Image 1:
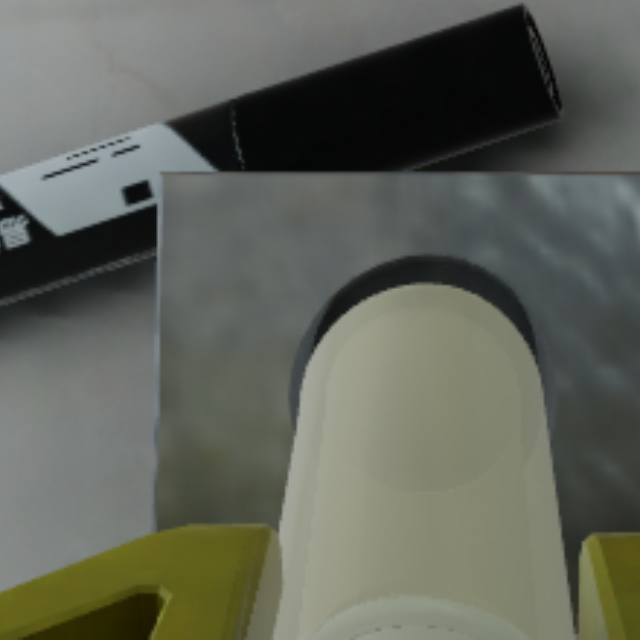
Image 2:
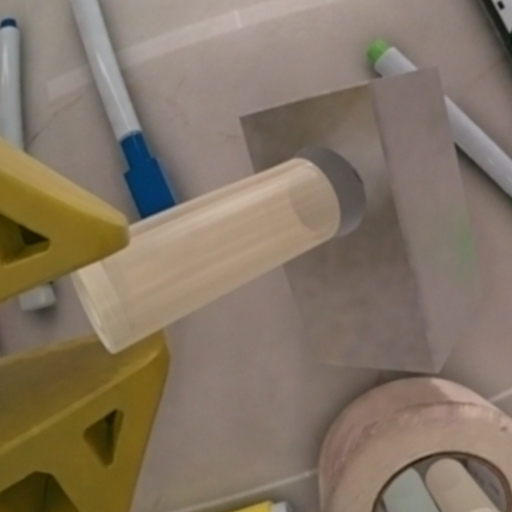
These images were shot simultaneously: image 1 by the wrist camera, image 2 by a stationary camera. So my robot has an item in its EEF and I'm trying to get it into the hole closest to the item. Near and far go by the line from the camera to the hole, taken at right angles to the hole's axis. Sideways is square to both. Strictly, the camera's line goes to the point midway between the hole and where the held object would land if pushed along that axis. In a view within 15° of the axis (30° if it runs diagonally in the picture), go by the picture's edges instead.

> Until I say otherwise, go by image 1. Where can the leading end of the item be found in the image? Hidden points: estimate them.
(422, 400)
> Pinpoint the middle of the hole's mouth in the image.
(424, 391)
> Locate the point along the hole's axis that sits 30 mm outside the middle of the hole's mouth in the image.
(422, 449)
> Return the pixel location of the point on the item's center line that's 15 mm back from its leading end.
(420, 503)
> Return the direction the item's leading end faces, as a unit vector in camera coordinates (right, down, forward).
[0.02, -0.15, 0.99]
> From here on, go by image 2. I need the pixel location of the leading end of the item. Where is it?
(310, 200)
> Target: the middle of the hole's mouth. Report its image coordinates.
(323, 193)
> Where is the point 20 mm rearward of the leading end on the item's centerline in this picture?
(211, 245)
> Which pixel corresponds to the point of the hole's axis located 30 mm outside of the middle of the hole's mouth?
(204, 265)
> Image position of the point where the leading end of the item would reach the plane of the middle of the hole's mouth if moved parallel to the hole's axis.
(322, 192)
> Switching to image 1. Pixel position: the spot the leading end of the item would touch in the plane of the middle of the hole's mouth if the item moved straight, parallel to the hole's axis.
(423, 394)
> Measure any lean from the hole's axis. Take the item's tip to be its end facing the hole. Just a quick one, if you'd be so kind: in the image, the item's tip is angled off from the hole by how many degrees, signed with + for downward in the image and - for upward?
-16°
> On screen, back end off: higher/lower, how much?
Lower, 16°
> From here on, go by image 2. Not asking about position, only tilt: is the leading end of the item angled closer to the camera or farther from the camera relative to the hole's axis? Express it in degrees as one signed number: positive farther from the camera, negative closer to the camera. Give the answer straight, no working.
-15
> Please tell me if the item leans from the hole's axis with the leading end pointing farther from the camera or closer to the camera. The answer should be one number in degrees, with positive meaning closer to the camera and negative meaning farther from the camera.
15
